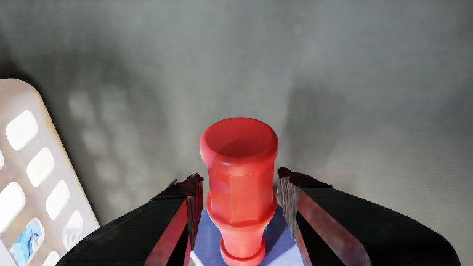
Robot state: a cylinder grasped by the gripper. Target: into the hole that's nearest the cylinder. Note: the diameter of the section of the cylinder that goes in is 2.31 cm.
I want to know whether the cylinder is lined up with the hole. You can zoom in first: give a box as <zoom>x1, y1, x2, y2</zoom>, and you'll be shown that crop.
<zoom>140, 96, 310, 266</zoom>
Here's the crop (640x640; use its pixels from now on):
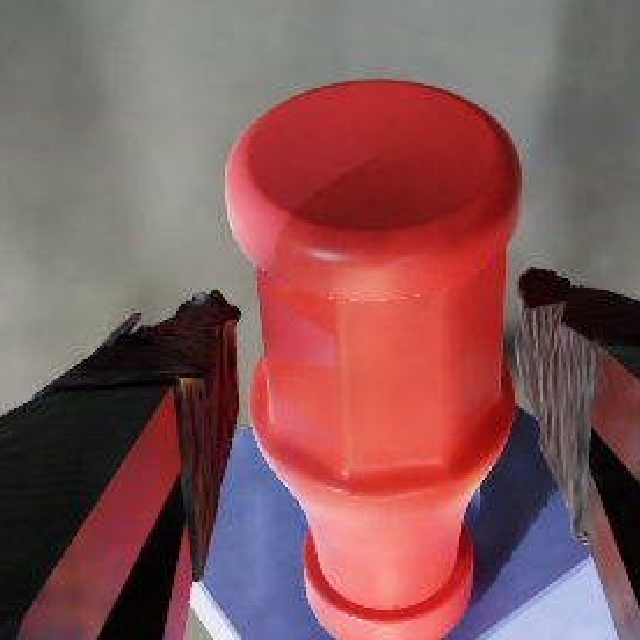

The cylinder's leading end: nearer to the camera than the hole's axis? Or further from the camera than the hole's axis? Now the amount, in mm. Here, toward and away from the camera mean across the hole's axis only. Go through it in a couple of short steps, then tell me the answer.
Leading end at (388, 584), hole at (392, 514)
Gap along the axis ≈ 4.6 mm
Pushed straight in, it lands at (398, 607)
Its miss has a component of 87.8 px nearer to the camera
Scale that way ≈ 4.8 px/mm
Offset = 87.8 / 4.8 = 18.3 mm
So: nearer, 18.3 mm

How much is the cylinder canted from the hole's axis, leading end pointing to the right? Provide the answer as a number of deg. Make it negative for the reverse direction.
-12

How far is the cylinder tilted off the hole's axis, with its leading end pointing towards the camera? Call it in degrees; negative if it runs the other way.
-13

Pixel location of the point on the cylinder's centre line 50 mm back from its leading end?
(379, 325)

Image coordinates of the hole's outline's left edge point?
(307, 550)

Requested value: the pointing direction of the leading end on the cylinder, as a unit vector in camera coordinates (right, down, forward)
[0.03, 0.81, 0.59]

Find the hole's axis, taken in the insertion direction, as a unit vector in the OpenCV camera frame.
[0.29, 0.86, 0.42]

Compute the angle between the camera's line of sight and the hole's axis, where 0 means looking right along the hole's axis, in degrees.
49°
